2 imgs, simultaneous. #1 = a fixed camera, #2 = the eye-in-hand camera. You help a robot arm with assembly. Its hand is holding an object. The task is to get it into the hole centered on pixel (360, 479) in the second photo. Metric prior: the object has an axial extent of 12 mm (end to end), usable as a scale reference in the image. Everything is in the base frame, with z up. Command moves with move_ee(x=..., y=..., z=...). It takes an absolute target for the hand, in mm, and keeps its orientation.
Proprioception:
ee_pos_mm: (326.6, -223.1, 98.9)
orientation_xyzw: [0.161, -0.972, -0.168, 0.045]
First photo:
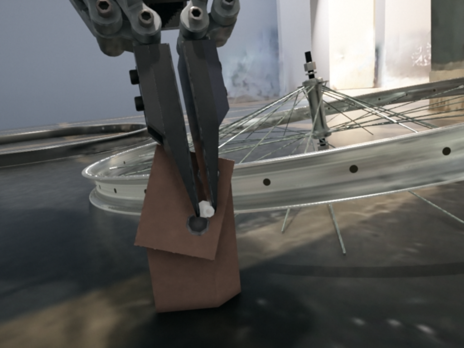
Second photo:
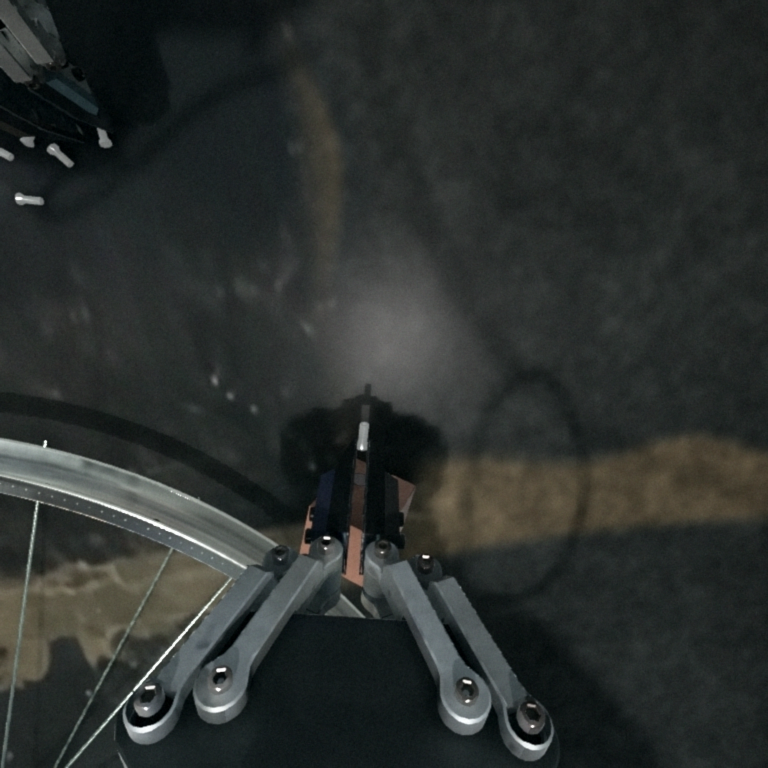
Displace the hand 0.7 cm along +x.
move_ee(x=333.6, y=-223.1, z=98.9)
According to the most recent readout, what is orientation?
[0.161, -0.972, -0.168, 0.045]
